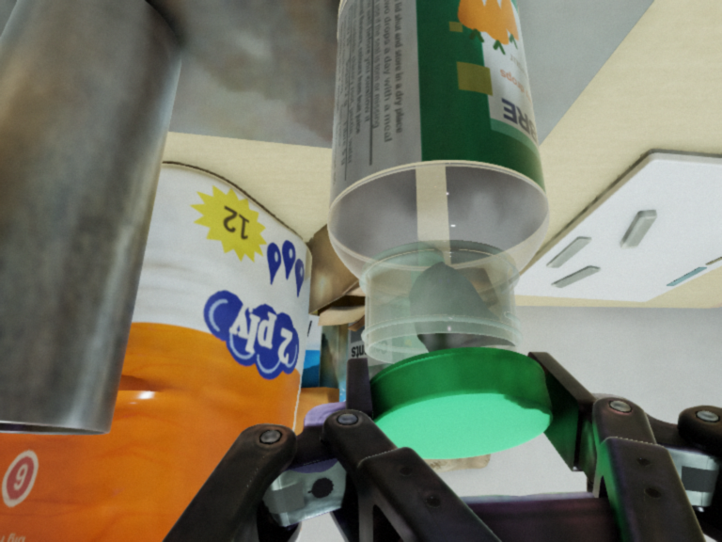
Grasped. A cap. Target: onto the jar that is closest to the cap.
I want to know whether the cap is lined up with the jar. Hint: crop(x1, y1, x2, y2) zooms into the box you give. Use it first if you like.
crop(250, 170, 580, 500)
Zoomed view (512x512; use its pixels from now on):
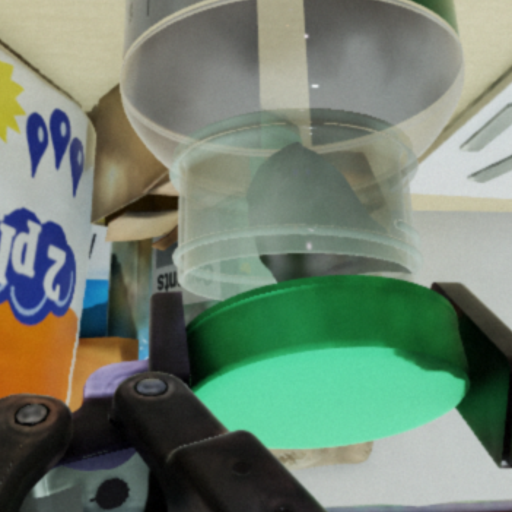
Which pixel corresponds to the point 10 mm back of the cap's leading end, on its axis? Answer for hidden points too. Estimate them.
(322, 388)
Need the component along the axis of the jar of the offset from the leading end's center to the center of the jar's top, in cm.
1.25
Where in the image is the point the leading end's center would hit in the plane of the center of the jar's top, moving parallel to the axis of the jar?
(311, 285)
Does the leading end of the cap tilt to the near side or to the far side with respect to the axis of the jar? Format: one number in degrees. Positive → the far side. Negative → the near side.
15
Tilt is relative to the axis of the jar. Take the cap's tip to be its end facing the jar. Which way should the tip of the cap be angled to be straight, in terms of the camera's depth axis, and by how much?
Toward the camera, 15°
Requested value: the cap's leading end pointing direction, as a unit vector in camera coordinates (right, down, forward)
[-0.04, -0.78, 0.62]
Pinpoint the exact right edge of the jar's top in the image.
(419, 280)
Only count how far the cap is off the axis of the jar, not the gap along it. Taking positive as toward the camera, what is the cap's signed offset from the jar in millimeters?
-2.9 mm
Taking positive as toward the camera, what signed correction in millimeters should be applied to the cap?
+2.9 mm
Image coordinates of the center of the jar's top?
(295, 282)
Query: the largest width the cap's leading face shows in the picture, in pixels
282
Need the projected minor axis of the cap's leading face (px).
114
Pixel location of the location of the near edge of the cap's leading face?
(307, 277)
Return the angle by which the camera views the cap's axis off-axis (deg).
67
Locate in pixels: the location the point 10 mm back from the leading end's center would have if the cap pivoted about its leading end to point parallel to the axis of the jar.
(317, 392)
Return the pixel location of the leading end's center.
(314, 343)
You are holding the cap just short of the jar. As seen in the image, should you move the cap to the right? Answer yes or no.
No
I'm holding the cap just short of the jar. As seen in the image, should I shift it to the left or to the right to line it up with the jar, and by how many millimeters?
To the left, 3.4 mm
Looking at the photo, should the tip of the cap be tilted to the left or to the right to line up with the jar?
To the right.
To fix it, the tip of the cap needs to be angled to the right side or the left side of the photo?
It needs to be angled to the right side.
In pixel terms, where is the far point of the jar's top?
(297, 305)
